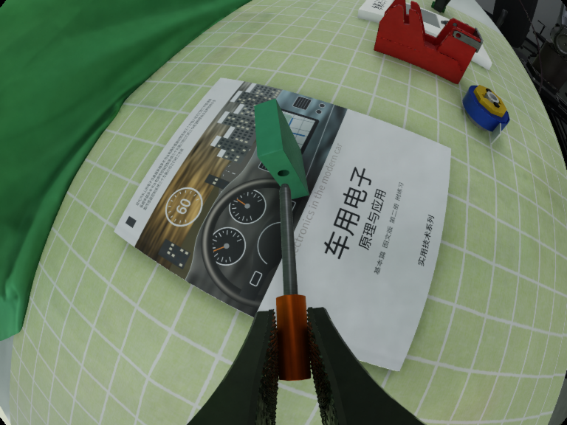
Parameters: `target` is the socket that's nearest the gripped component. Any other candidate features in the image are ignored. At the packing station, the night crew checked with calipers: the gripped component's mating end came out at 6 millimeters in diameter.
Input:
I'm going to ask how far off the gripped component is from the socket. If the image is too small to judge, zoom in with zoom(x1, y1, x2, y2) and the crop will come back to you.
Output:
zoom(230, 140, 340, 250)
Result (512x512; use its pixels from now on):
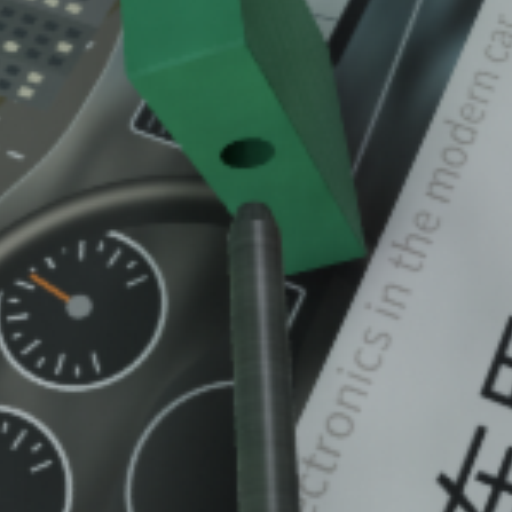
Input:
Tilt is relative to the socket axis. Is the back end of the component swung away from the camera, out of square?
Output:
No
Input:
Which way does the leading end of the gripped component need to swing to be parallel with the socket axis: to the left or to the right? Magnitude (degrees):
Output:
3° left
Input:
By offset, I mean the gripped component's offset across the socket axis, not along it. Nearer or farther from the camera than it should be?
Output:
nearer
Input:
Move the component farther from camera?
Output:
Yes
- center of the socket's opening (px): (247, 153)
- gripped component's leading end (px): (253, 212)
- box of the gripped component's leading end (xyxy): [232, 198, 274, 225]
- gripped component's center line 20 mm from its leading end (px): (261, 358)
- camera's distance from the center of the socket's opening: 13.6 cm
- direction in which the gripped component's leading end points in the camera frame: [-0.04, -0.83, 0.56]
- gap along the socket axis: 9.1 mm
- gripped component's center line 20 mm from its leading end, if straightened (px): (274, 373)
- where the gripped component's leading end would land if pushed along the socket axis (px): (244, 146)
